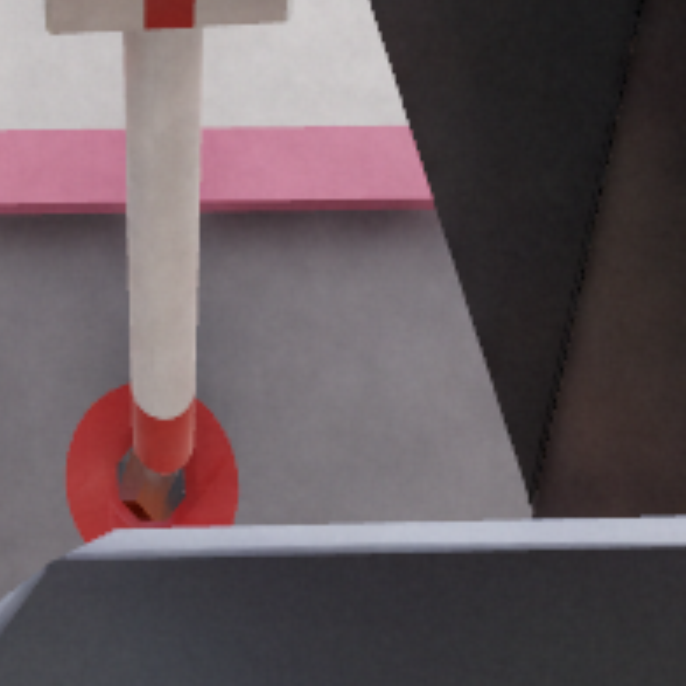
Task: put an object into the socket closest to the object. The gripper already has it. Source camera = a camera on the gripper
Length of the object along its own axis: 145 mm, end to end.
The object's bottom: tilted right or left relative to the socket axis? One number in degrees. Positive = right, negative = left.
4
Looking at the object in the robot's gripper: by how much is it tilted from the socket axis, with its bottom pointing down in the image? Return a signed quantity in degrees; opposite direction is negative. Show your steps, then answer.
Bottom at (163, 456)
50 mm back along its center line: (163, 221)
If it were straight, that would be at (206, 362)
The difference has a component of 145.9 px up in the image
At about 11.44 px/mm, that's 145.9 / 11.44 = 12.8 mm
Its back end leans asin(12.8 / 50) = 15° that way, so its bottom points down in the image
Answer: 15
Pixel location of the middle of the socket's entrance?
(151, 478)
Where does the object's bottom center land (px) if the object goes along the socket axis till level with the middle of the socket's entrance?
(151, 482)
